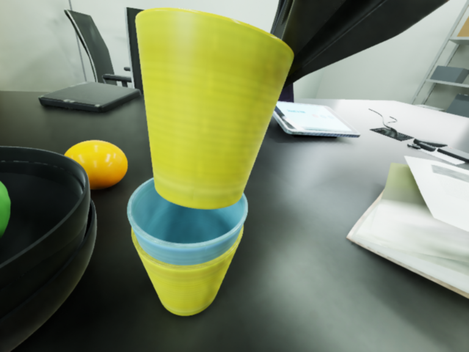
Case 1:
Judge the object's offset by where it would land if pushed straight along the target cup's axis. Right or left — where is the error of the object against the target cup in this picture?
Right
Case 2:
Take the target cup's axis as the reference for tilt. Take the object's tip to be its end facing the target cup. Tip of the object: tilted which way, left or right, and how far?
5° to the left
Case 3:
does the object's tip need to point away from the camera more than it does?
yes
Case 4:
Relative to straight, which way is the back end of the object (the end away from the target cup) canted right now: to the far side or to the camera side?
Far side
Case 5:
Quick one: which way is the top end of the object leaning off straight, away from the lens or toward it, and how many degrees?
Away from the lens, 12°
